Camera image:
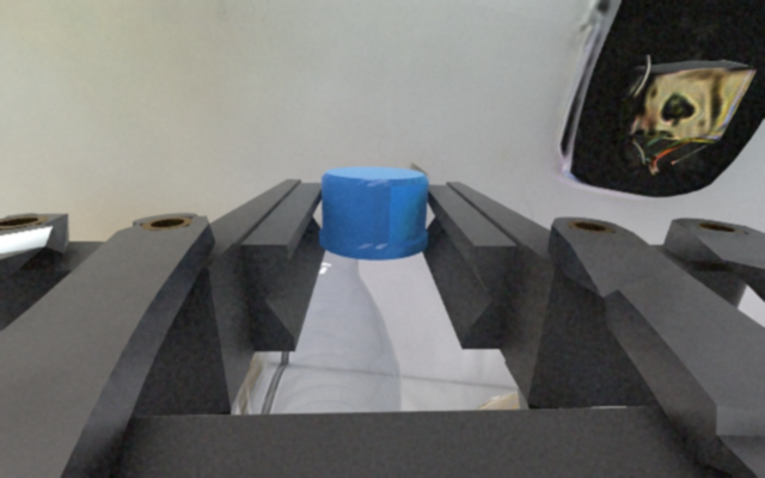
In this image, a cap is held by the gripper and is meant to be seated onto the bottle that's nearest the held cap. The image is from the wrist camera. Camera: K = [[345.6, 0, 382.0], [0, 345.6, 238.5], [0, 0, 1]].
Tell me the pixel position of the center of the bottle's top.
(320, 247)

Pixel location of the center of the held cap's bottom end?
(373, 240)

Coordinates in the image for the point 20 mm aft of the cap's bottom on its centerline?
(375, 175)

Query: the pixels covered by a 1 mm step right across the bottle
3.0

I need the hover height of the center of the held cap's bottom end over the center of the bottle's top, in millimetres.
8.5 mm

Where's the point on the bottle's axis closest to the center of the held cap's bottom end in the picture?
(319, 226)

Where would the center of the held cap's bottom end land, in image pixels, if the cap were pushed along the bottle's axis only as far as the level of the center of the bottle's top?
(372, 262)

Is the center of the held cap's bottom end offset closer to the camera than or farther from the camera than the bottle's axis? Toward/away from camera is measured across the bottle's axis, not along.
Closer

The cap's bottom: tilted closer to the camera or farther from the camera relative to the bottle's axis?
Closer

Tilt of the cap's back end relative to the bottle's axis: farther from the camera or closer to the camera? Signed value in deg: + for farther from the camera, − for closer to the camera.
17

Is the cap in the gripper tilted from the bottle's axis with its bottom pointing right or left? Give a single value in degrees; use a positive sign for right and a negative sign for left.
2
